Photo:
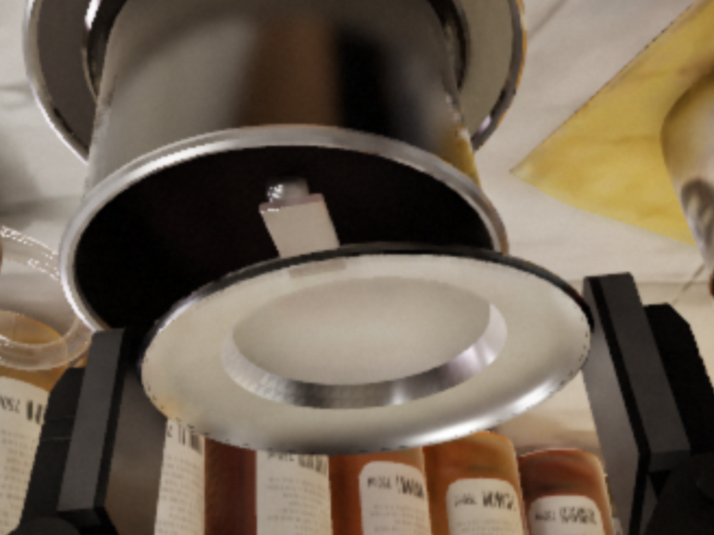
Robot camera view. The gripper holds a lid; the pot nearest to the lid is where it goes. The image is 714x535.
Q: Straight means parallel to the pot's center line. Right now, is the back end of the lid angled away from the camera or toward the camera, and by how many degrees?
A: Away from the camera, 3 degrees
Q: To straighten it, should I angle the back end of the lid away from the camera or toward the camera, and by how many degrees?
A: Toward the camera, 3 degrees
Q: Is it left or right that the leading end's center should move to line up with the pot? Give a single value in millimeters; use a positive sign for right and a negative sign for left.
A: -11.9
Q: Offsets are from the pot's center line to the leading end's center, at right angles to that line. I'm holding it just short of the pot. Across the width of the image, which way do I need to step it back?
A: To the left.
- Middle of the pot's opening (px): [287, 286]
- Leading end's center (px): [360, 320]
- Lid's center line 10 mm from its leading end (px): [365, 374]
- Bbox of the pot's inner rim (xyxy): [73, 146, 493, 383]
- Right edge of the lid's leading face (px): [494, 310]
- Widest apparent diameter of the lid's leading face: 268 px
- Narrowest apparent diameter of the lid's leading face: 129 px
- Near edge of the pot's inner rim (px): [271, 147]
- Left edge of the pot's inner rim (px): [78, 298]
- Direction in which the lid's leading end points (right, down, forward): [-0.07, -0.89, 0.45]
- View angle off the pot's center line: 57°
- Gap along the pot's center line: 8.0 mm
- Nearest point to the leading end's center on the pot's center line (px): [288, 327]
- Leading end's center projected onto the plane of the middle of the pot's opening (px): [357, 279]
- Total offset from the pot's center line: 12.0 mm
